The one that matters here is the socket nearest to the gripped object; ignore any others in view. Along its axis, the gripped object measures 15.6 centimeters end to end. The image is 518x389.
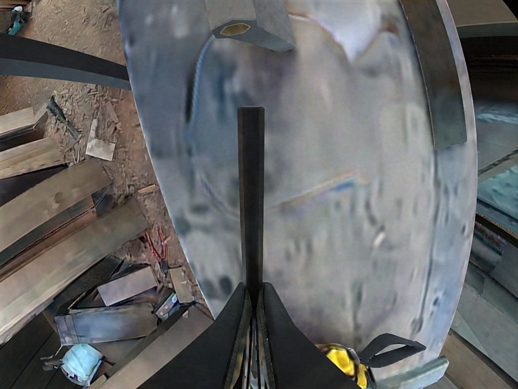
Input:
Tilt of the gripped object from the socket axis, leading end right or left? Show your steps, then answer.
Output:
Leading end at (250, 106)
50 mm back along its center line: (252, 257)
If it were straight, that would be at (282, 266)
The difference has a component of 28.7 px left
At about 2.96 px/mm, that's 28.7 / 2.96 = 9.7 mm
Its back end leans asin(9.7 / 50) = 11° that way, so its leading end points right
=> right
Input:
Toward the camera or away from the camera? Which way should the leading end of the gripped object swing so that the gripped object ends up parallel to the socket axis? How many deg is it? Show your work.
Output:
If it were straight, the gripped object would be seen about 86° from end-on
It's seen about 93° from end-on
Its back end leans 93 - 86 = 7° away from the camera, so its leading end points toward the camera
=> 7° away
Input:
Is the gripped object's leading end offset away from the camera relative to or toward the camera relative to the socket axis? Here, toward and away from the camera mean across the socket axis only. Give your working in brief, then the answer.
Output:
Leading end at (250, 106), socket at (235, 29)
Gap along the axis ≈ 25.1 mm
Pushed straight in, it lands at (233, 23)
Its miss has a component of 6.4 px toward the camera
Scale that way ≈ 1.28 px/mm
Offset = 6.4 / 1.28 = 5.0 mm
=> toward
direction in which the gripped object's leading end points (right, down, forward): [0.00, -0.91, -0.41]
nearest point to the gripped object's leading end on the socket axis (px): (251, 107)
